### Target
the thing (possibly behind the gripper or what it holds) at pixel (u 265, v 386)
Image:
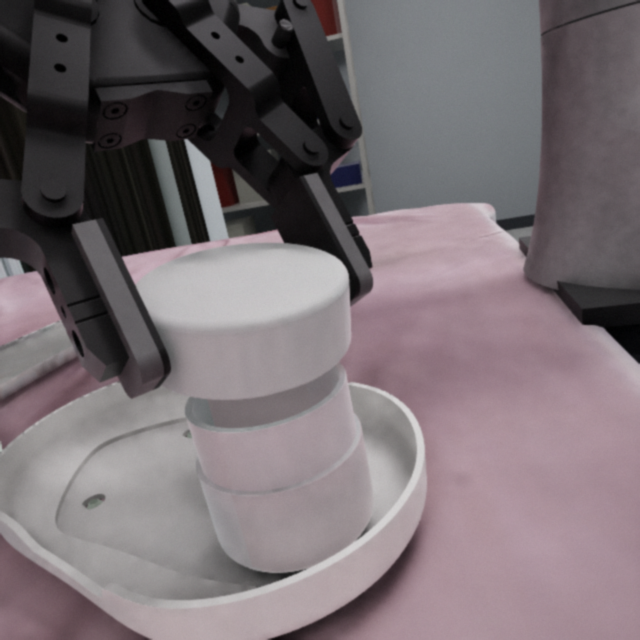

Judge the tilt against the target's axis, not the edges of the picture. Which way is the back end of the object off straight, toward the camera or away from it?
Toward the camera, by 9°.
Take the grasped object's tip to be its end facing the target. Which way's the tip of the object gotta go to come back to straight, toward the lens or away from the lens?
Toward
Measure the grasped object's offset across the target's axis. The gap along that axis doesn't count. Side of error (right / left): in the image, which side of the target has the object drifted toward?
Left
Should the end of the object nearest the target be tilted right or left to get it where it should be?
right
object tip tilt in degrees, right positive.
-5
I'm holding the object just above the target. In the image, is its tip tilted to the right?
No
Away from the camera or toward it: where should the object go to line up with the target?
Toward it
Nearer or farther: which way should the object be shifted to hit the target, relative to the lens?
Nearer
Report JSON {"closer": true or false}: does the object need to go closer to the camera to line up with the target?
{"closer": true}
